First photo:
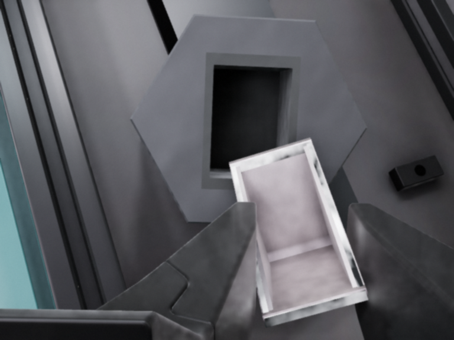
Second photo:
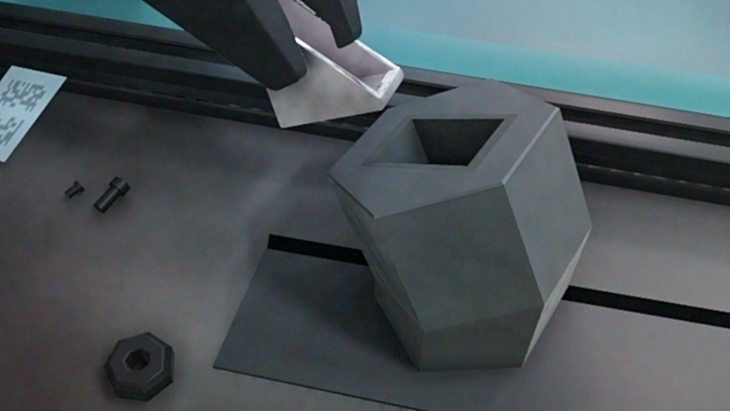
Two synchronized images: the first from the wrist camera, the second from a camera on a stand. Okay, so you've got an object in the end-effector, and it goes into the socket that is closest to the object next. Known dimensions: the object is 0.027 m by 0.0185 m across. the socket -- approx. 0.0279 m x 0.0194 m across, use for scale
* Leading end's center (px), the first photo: (286, 206)
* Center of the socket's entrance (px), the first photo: (250, 123)
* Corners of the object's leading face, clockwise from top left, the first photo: (229, 161), (309, 137), (343, 251), (264, 273)
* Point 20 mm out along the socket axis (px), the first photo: (261, 128)
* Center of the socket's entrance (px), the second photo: (437, 140)
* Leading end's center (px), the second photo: (343, 103)
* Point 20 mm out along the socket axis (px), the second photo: (410, 69)
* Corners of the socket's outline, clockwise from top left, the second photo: (411, 118), (504, 118), (467, 166), (372, 162)
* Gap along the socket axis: 16 mm
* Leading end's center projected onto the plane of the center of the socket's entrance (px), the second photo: (366, 155)
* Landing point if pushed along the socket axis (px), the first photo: (275, 194)
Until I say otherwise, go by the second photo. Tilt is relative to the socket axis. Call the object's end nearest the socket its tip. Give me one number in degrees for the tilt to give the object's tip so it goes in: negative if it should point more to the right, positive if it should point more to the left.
-4.5°
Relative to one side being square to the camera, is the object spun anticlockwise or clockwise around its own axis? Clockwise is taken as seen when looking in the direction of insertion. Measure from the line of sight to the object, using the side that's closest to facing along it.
Clockwise
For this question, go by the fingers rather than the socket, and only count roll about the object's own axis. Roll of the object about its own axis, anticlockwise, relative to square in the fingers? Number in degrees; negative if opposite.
17.4
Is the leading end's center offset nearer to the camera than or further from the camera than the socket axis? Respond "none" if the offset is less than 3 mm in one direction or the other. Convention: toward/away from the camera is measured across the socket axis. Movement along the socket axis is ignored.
Further
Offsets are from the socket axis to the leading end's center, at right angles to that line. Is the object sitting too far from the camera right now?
Yes
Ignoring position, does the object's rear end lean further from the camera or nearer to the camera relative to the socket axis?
Further
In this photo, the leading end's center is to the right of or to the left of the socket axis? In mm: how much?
Left, 18 mm
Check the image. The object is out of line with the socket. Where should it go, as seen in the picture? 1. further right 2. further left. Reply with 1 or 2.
1
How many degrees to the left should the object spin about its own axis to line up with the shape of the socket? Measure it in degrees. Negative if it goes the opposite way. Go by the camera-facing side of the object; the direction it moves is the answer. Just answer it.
19.8
